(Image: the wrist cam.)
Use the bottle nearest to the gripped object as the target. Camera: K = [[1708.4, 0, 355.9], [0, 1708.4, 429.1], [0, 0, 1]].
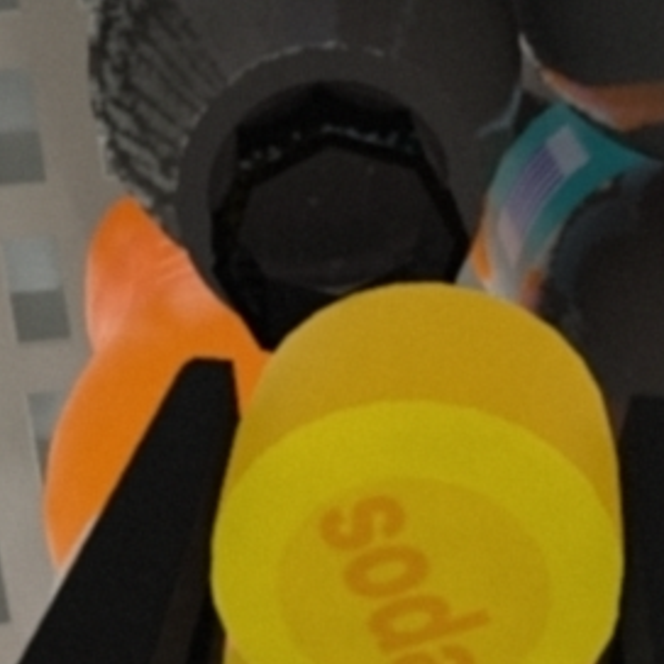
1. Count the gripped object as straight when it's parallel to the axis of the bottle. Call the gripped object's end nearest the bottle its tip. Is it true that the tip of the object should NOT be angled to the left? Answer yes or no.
no

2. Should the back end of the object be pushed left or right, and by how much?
Right, 9°

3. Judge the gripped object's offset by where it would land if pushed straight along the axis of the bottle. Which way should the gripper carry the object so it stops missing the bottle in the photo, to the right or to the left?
It should carry it to the left.

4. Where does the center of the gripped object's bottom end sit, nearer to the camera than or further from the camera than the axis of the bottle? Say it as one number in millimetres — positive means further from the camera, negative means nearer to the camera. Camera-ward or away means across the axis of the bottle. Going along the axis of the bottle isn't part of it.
6

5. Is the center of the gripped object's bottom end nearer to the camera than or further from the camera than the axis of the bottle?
Further
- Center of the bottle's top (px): [341, 256]
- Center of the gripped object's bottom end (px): [426, 449]
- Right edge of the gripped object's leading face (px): [609, 423]
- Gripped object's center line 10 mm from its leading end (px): [420, 520]
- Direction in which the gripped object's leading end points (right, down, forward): [0.08, -0.49, 0.87]
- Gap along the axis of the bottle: 28 mm
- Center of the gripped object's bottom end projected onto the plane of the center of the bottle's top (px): [390, 305]
